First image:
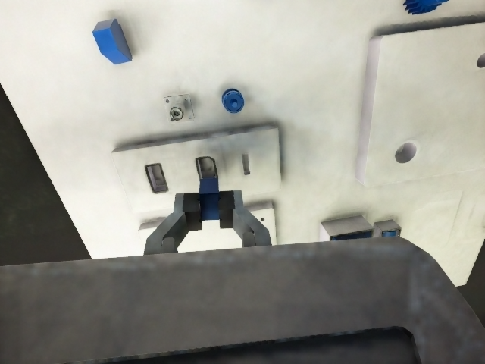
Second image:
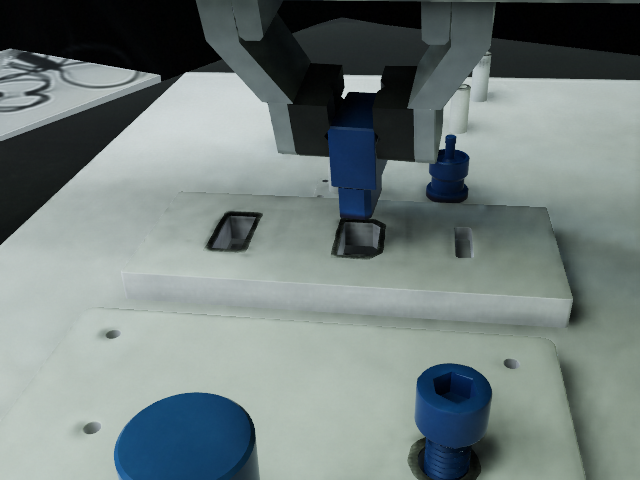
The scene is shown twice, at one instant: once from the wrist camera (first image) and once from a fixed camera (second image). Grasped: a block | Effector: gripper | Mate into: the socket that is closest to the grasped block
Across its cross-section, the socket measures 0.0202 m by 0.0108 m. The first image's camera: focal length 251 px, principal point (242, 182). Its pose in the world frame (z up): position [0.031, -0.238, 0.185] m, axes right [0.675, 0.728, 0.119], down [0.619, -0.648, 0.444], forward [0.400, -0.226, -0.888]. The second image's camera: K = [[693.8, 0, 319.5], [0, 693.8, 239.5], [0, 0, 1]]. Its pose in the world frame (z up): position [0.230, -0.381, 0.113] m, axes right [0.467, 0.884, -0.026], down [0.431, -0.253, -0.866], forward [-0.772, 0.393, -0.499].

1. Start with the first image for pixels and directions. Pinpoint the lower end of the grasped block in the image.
(210, 186)
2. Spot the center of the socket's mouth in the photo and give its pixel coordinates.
(207, 171)
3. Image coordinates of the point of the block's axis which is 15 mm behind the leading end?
(210, 199)
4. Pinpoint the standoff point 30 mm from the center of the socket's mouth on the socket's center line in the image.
(207, 190)
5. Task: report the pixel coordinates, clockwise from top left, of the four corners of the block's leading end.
(203, 176), (215, 176), (216, 195), (204, 196)
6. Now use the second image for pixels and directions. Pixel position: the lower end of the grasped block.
(362, 202)
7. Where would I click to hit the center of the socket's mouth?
(359, 237)
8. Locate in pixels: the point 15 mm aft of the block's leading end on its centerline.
(360, 152)
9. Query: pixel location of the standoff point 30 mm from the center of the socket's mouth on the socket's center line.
(360, 138)
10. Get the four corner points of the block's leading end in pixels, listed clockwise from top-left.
(354, 184), (382, 187), (370, 220), (339, 217)
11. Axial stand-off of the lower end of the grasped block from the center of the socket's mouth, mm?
14.1 mm
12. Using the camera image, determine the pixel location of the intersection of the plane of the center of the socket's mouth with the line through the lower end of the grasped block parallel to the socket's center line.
(361, 247)
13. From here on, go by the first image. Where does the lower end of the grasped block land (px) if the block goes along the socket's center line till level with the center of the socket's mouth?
(210, 177)
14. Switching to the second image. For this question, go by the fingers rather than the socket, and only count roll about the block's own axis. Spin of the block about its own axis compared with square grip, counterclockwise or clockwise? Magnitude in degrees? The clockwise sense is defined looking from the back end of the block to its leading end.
1 degree clockwise
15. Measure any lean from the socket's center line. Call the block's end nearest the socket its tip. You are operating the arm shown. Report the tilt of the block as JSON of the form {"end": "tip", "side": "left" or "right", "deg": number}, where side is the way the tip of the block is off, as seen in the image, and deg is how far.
{"end": "tip", "side": "right", "deg": 2}
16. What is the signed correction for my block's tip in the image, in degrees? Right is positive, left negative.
-2°
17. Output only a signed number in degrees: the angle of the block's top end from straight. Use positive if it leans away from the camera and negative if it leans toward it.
-6
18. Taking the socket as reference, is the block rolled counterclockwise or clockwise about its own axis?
Clockwise
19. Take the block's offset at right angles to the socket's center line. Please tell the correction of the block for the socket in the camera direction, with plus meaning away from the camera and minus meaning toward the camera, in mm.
+5.6 mm
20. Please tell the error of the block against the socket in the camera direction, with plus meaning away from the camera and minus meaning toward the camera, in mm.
-5.6 mm
